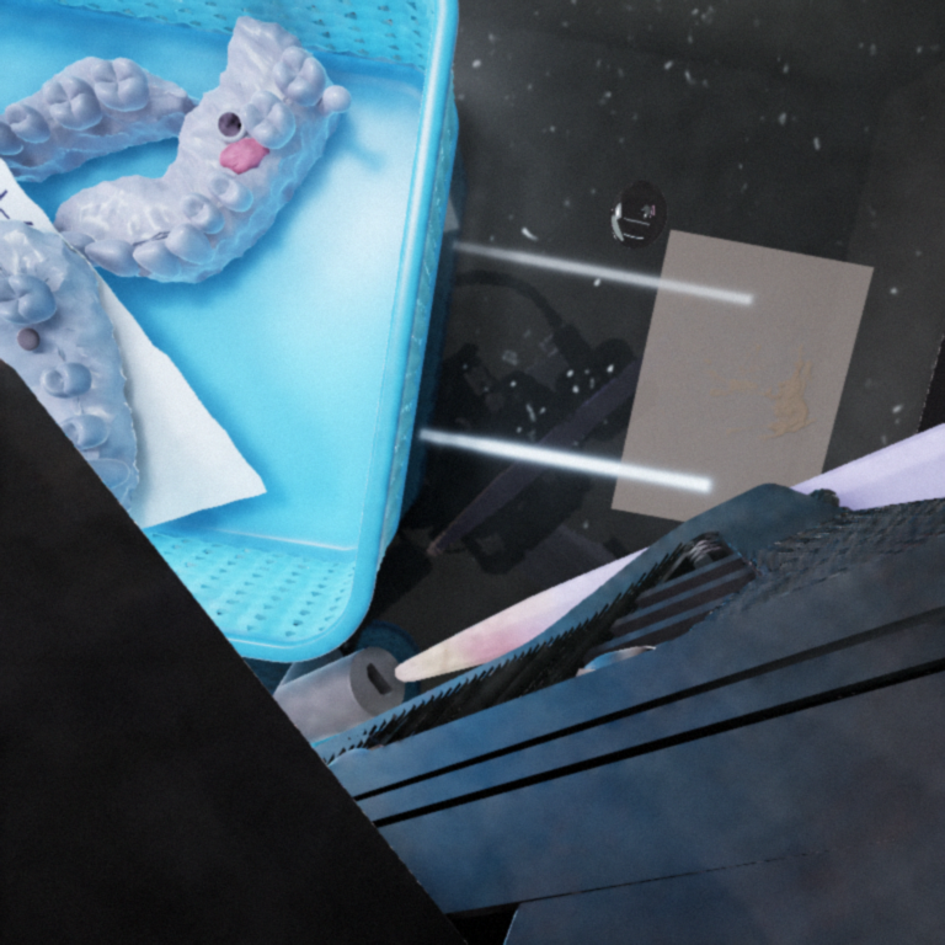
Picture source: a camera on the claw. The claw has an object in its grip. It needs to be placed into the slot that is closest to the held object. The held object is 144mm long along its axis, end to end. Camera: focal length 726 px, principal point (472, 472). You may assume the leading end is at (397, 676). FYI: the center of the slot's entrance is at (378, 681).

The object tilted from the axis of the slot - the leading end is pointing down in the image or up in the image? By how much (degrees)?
1 deg up
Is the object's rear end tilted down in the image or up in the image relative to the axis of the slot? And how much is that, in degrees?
1 deg down
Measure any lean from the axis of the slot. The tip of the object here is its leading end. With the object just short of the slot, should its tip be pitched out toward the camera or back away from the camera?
Out toward the camera
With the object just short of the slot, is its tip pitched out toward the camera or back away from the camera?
Back away from the camera
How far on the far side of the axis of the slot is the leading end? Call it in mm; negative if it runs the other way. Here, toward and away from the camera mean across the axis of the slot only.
2.9
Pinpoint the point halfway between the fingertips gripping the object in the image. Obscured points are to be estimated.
(755, 541)
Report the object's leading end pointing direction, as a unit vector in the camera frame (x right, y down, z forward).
[-0.68, 0.41, 0.61]
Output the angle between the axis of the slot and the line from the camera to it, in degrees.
41
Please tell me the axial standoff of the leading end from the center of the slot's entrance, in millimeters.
2.7
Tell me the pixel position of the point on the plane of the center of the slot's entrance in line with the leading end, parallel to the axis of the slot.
(389, 679)
